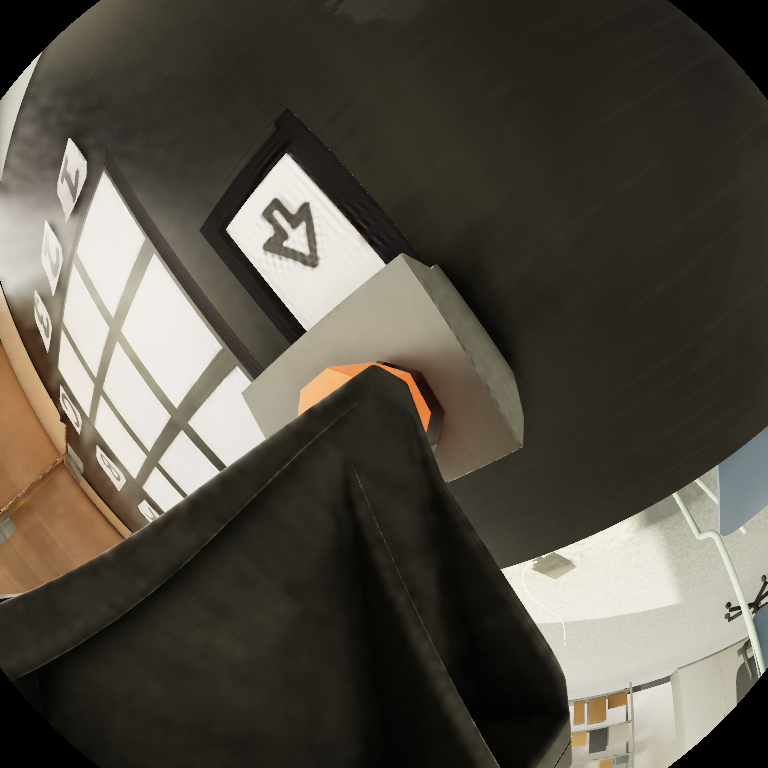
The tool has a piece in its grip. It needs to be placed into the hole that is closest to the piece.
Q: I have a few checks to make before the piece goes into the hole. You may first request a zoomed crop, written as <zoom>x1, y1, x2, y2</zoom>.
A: <zoom>250, 280, 500, 530</zoom>
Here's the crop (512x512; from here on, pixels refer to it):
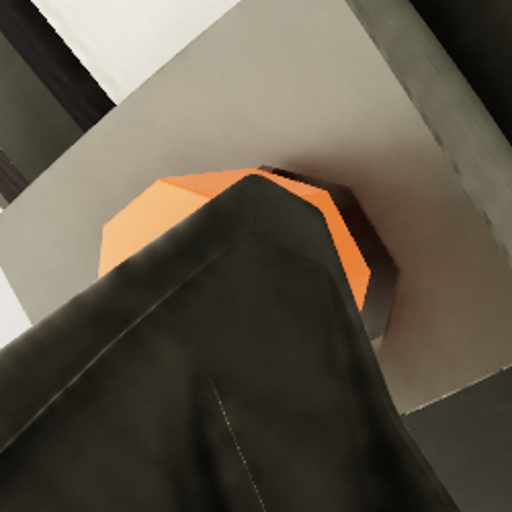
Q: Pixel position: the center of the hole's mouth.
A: (285,280)
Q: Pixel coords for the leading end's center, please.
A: (271,278)
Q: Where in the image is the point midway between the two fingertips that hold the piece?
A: (189,254)
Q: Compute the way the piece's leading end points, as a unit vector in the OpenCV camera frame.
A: [0.55, -0.12, 0.83]
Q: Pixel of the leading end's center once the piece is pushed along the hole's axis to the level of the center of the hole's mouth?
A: (281,271)
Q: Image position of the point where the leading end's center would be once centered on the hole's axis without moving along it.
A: (275,287)
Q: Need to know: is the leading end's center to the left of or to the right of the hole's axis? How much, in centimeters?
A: left, 0.06 cm
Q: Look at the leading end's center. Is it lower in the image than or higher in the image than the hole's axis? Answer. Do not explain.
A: higher
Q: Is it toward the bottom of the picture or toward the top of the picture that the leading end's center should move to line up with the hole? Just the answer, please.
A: down
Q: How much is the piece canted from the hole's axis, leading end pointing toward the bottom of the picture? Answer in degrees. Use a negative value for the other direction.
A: 3
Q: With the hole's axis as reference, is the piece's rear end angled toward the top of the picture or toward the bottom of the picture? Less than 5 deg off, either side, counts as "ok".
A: ok
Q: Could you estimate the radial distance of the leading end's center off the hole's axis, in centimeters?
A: 0.15 cm
